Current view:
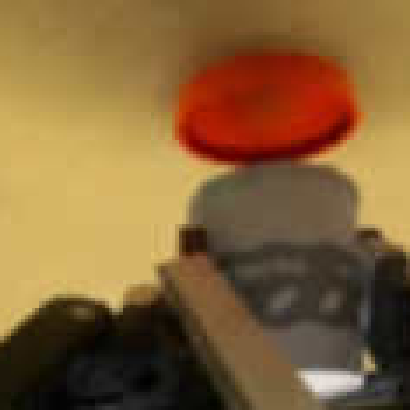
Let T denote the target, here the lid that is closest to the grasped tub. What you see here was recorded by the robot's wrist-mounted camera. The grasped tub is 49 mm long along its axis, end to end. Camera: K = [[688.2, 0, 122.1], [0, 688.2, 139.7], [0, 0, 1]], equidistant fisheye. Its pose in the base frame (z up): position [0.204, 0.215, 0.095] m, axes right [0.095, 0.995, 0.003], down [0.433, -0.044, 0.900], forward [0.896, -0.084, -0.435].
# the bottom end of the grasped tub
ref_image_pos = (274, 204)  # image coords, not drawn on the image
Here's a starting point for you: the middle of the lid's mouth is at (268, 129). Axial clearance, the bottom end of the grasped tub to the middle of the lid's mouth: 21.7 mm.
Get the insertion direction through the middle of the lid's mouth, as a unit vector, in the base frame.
[0.00, 0.00, -1.00]
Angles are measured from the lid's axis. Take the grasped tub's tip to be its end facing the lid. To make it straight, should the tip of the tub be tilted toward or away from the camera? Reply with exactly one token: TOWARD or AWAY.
TOWARD
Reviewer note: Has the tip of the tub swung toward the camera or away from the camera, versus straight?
The tip has swung 7° away from the camera.
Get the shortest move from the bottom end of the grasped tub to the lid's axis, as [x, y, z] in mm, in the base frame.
[0.0, 0.4, 0.0]
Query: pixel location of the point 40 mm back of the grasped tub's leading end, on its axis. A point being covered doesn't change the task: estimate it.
(285, 352)
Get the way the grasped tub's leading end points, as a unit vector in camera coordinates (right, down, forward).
[0.02, -0.84, 0.54]
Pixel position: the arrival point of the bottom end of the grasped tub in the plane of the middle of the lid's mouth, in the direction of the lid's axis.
(266, 130)
